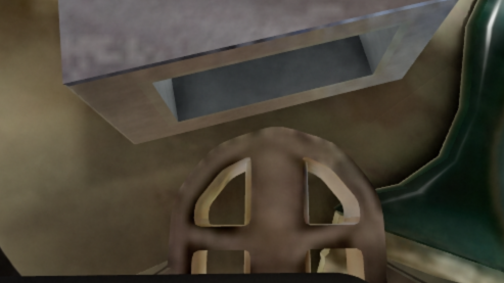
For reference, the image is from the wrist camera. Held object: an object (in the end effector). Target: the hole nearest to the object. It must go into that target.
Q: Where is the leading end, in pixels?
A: (276, 135)
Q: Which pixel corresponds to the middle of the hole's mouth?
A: (278, 78)
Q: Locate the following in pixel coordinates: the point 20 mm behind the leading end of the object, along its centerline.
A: (276, 202)
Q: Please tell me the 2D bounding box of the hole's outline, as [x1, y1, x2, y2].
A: [151, 25, 399, 121]
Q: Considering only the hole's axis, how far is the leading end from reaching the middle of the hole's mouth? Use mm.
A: 7.5 mm
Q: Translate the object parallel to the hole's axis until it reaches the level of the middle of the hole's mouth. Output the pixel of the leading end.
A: (270, 113)
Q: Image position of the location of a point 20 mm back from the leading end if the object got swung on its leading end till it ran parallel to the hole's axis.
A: (291, 200)
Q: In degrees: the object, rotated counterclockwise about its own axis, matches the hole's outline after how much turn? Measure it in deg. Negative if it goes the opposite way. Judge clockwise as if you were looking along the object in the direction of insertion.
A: -1
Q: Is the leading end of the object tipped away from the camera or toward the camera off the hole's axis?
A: toward
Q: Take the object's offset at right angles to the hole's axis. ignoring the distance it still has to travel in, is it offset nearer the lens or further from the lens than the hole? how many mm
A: further from the lens, 34.3 mm
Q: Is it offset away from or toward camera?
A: Away
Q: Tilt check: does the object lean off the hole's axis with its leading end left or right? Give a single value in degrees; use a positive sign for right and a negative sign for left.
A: 14
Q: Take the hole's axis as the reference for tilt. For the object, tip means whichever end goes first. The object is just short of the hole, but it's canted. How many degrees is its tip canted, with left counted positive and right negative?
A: -14°
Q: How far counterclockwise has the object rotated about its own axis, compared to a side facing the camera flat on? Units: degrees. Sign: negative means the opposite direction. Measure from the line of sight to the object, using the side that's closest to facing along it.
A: 0
